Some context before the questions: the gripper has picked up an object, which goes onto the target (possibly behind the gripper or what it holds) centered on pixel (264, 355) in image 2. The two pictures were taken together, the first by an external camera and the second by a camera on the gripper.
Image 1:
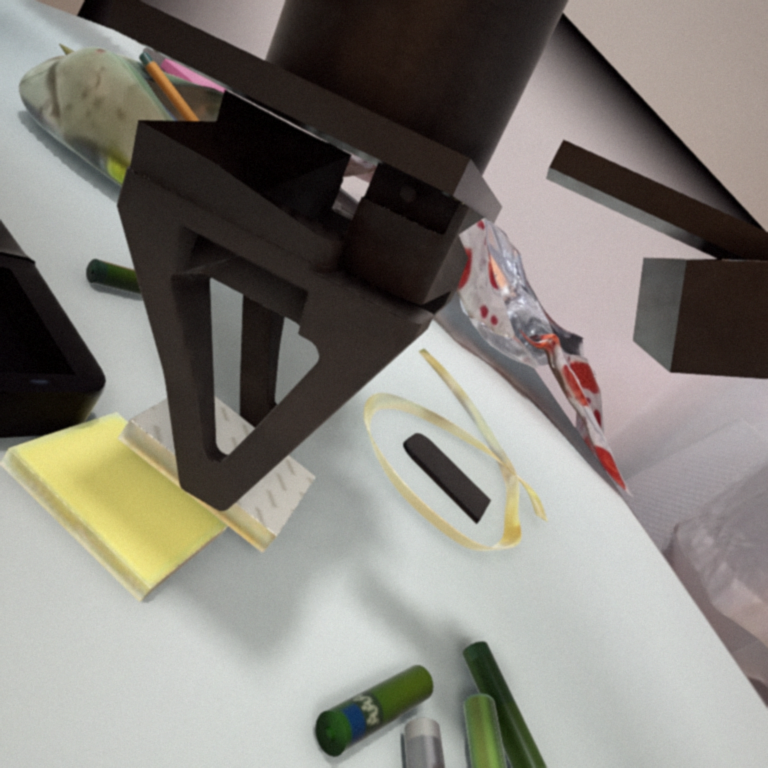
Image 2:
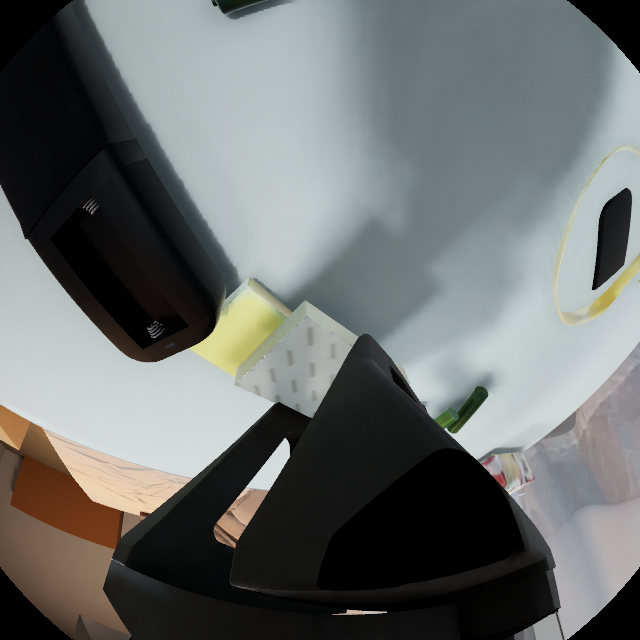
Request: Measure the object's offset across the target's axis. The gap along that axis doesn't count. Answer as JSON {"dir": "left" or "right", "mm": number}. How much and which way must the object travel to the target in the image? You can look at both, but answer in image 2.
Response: {"dir": "left", "mm": 21.5}
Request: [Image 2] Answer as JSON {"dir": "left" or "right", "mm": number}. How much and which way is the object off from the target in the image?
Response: {"dir": "right", "mm": 21.5}
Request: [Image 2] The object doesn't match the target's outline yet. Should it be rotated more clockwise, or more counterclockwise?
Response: It should be rotated more clockwise.
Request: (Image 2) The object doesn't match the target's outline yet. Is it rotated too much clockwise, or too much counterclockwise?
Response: It's rotated too much counterclockwise.
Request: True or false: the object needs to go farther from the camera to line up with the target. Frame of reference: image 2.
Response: True
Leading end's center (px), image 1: (220, 468)
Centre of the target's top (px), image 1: (132, 488)
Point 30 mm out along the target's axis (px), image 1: (187, 413)
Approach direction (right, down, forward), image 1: [-0.62, 0.72, 0.31]
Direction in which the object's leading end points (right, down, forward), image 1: [-0.61, 0.72, 0.33]
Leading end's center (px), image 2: (324, 370)
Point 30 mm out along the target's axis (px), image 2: (264, 423)
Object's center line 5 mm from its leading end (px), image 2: (326, 381)
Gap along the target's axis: 11.7 mm
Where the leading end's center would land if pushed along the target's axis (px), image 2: (320, 346)
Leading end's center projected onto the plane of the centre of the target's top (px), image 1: (199, 493)
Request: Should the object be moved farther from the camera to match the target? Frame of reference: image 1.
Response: No
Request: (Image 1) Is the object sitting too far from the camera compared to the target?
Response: Yes
